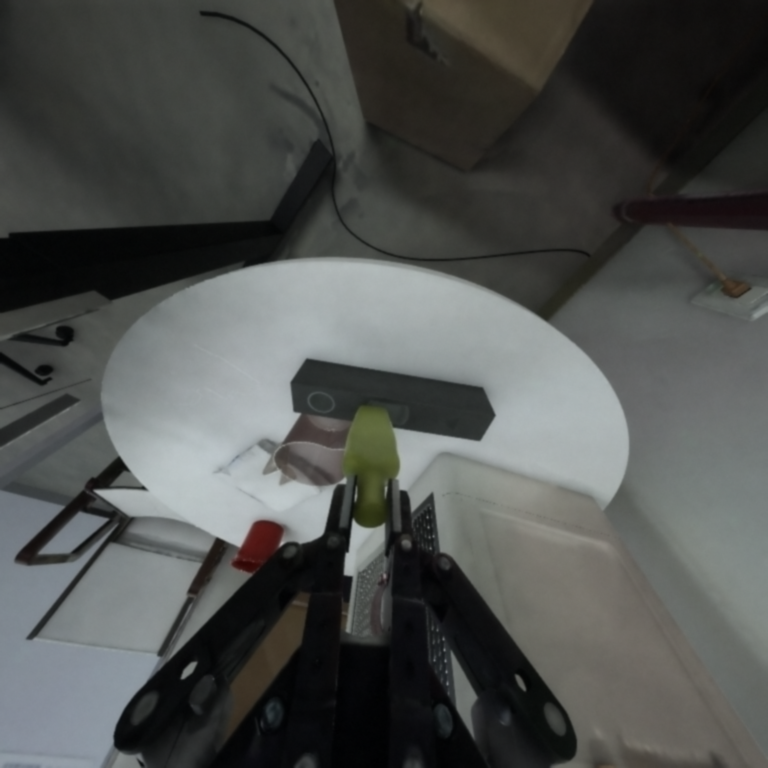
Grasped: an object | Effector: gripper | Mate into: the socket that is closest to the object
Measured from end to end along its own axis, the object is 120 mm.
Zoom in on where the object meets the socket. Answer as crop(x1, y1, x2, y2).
crop(250, 390, 470, 610)
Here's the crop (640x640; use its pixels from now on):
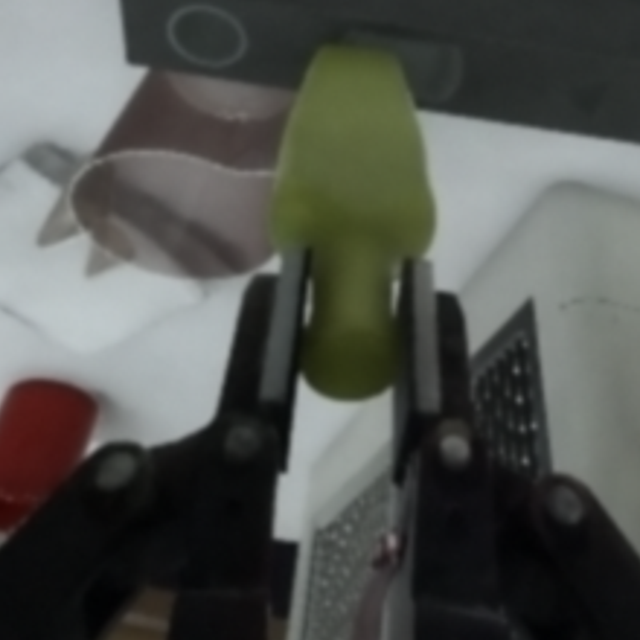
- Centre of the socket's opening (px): (398, 67)
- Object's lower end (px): (354, 75)
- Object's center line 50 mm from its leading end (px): (354, 157)
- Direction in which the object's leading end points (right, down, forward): [-0.04, -0.36, 0.93]
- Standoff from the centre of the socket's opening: 5.9 mm
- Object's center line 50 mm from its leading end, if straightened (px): (336, 189)
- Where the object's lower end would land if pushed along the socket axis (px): (356, 64)
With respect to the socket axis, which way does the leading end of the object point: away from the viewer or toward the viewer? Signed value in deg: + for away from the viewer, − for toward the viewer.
16
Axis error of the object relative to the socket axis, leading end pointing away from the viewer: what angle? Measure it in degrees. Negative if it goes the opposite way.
16
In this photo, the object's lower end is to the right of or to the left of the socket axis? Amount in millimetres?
Left, 15.7 mm
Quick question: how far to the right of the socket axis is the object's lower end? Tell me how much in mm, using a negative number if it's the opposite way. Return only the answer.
-15.7
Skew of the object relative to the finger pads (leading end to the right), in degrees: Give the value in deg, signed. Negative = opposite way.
-1
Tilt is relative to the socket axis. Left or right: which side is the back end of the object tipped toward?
Right
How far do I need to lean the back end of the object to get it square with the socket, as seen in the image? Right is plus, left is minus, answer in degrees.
-5°
